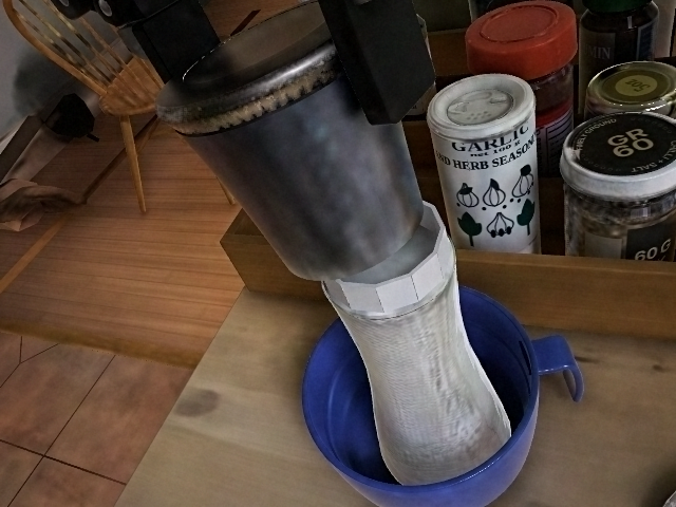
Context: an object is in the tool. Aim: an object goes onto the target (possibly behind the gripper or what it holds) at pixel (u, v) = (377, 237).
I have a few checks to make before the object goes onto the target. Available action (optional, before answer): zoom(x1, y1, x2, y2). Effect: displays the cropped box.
zoom(180, 10, 580, 410)
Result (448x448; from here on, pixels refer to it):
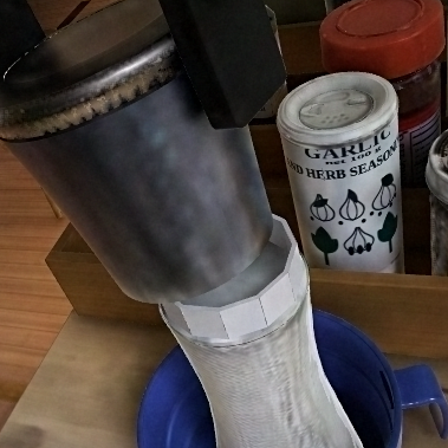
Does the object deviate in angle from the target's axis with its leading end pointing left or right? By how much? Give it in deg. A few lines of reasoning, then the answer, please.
Leading end at (192, 245)
50 mm back along its center line: (115, 86)
If it were straight, that would be at (135, 91)
The difference has a component of 18.6 px left
At about 4.23 px/mm, that's 18.6 / 4.23 = 4.4 mm
Its tail end leans asin(4.4 / 50) = 5° that way, so its leading end points right
Answer: right, 5°
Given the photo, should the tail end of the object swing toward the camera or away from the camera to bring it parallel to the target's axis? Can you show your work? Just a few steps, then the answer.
If it were straight, the object would be seen about 50° from end-on
It's seen about 59° from end-on
Its tail end leans 59 - 50 = 9° away from the camera, so its leading end points toward the camera
Answer: toward
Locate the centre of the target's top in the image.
(221, 254)
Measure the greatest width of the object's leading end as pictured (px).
169 px
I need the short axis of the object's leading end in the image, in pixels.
88 px
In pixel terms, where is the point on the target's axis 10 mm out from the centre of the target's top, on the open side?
(213, 229)
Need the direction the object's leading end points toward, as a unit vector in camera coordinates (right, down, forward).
[0.39, 0.74, 0.54]
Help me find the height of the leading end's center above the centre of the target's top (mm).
7.6 mm
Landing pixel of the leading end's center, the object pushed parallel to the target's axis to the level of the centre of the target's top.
(199, 264)
